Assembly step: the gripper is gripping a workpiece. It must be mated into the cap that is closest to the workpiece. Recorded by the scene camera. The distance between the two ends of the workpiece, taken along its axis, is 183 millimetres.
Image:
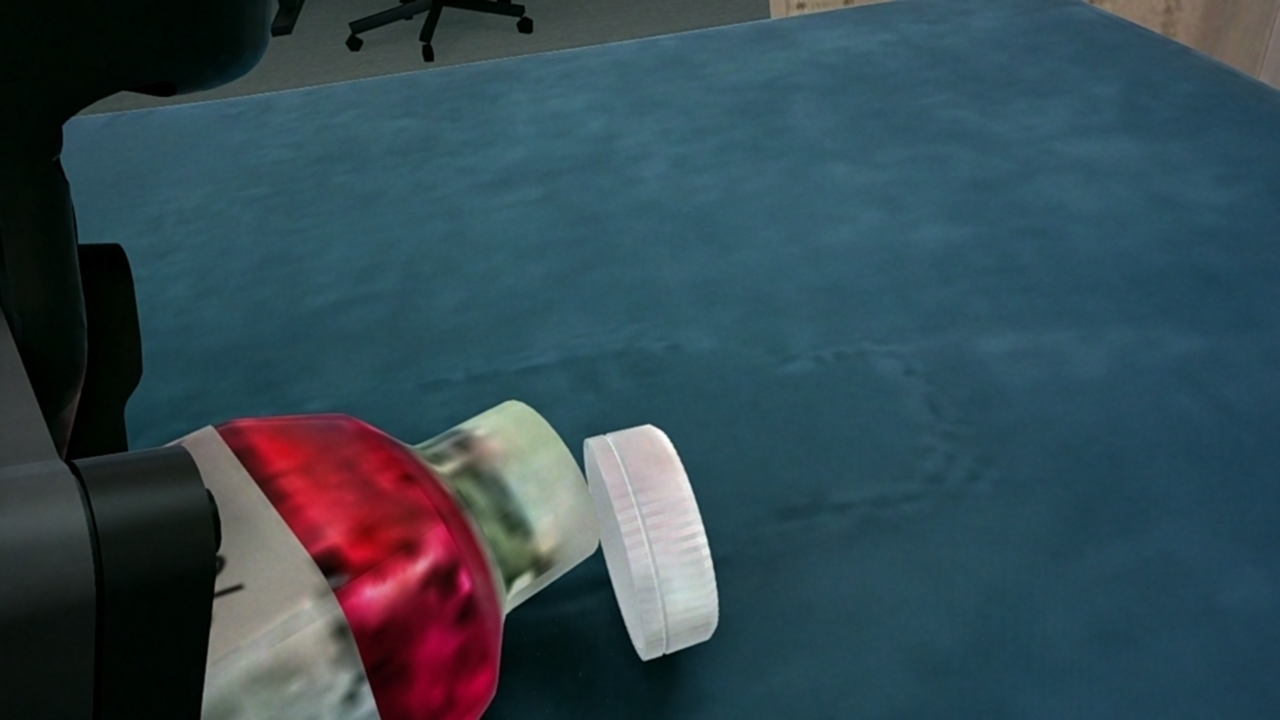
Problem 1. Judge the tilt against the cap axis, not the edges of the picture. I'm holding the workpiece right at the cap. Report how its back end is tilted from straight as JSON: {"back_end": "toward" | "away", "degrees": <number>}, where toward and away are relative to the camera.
{"back_end": "toward", "degrees": 18}
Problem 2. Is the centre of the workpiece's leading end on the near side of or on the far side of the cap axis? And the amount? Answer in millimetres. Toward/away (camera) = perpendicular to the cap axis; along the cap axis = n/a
far side, 14.9 mm
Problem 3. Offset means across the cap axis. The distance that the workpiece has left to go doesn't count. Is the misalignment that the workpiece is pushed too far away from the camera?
Yes
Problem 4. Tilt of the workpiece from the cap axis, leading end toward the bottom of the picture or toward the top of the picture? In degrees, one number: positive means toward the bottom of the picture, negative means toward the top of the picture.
-15
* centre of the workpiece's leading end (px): (547, 478)
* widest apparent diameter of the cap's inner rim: 204 px
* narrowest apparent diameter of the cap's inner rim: 19 px
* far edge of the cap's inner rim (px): (604, 546)
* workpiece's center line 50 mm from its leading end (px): (300, 621)
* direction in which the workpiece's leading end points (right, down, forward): [0.77, -0.42, 0.49]
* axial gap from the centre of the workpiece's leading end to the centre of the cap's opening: 7.6 mm
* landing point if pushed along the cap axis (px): (585, 468)
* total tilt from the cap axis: 24 degrees
